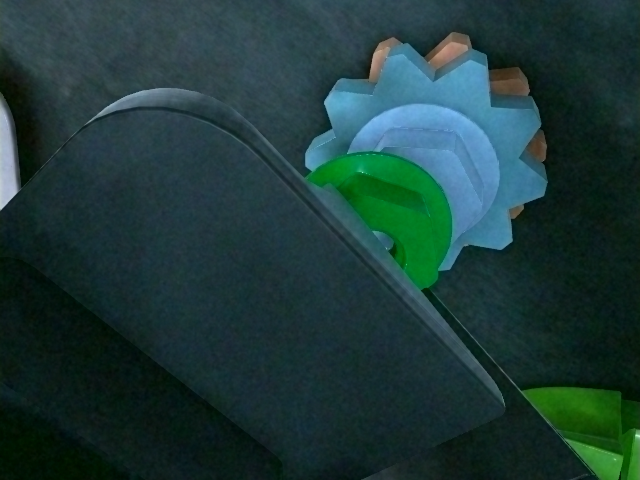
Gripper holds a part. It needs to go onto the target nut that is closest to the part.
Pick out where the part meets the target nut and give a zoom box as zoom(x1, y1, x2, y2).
zoom(250, 90, 560, 400)
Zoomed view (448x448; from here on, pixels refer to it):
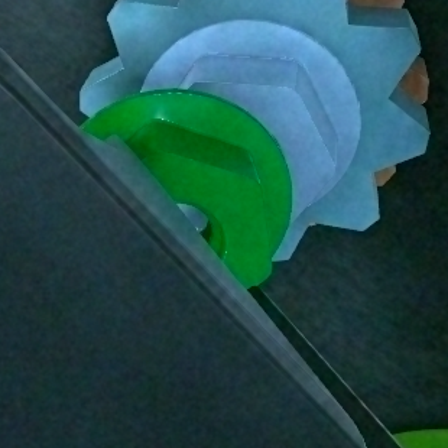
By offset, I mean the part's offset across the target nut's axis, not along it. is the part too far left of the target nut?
yes
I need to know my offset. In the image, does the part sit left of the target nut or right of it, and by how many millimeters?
Left of it, 7.9 mm
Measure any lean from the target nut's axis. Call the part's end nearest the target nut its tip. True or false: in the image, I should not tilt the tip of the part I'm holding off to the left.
True
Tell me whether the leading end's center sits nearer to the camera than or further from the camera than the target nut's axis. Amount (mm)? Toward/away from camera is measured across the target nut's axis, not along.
5.4 mm further
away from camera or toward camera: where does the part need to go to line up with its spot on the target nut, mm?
toward camera, 5.4 mm
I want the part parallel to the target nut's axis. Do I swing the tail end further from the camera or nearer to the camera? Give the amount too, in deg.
7° further
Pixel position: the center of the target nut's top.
(237, 163)
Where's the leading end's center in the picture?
(168, 202)
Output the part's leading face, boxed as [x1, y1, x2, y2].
[48, 88, 290, 301]
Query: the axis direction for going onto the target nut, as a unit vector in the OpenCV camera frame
[0.23, -0.54, 0.81]
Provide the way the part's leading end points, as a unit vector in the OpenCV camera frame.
[0.01, -0.47, 0.88]
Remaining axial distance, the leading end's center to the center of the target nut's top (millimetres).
6.1 mm
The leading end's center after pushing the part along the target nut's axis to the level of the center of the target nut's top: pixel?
(175, 180)
